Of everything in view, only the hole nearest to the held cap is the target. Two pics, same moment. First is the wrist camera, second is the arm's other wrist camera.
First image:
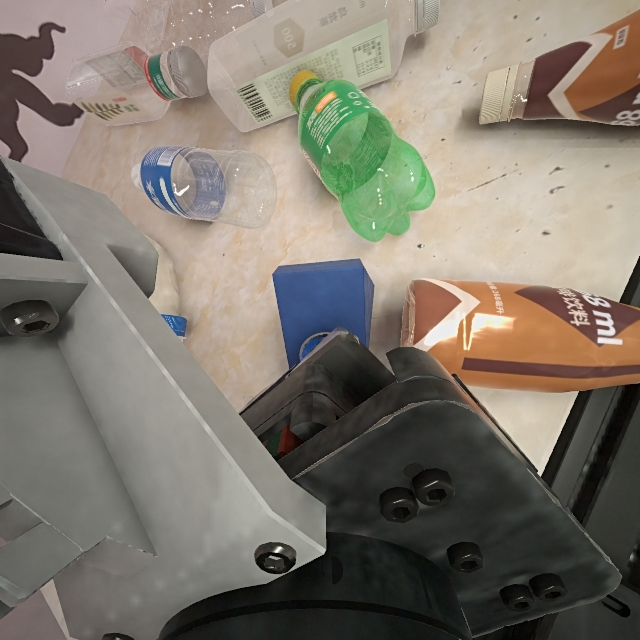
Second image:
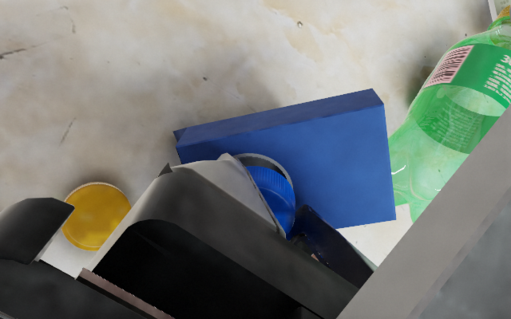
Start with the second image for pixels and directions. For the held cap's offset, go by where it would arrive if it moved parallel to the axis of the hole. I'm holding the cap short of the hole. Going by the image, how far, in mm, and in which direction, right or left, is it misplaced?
2 mm, right

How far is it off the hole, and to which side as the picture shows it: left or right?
2 mm to the right

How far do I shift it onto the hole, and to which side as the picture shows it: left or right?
2 mm to the left
